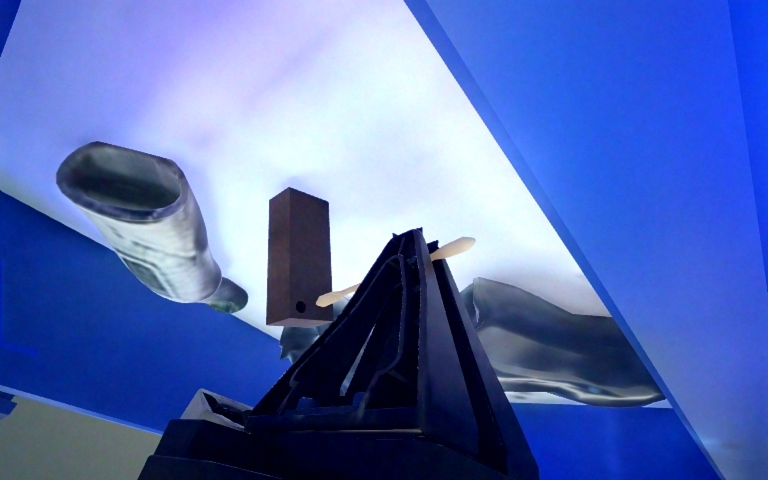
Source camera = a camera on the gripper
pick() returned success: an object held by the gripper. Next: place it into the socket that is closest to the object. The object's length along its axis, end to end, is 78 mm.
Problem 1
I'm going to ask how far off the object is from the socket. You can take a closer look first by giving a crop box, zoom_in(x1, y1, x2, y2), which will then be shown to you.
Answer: zoom_in(270, 260, 370, 360)
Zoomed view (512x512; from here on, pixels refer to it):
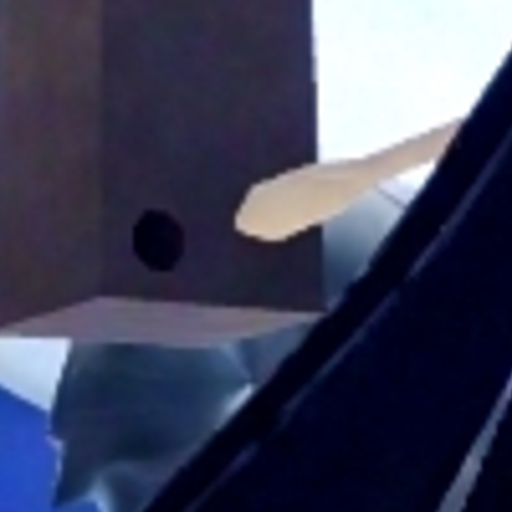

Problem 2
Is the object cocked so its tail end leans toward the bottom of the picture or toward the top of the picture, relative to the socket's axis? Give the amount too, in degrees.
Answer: Up, 3 deg

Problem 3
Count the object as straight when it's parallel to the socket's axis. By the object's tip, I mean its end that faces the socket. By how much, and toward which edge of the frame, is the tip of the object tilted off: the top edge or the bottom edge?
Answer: 3° toward the bottom edge

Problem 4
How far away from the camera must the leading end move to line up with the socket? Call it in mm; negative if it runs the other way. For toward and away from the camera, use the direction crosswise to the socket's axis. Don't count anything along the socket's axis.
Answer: 2.1

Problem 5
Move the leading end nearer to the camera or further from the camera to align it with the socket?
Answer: Further
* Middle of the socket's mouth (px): [158, 240]
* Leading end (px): [242, 222]
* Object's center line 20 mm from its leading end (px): [404, 157]
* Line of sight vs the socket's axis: 38 deg
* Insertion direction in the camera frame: [-0.74, 0.31, 0.60]
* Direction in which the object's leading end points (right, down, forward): [-0.75, 0.36, 0.56]
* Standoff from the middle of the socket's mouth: 14.1 mm
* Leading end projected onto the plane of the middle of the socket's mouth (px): [142, 254]
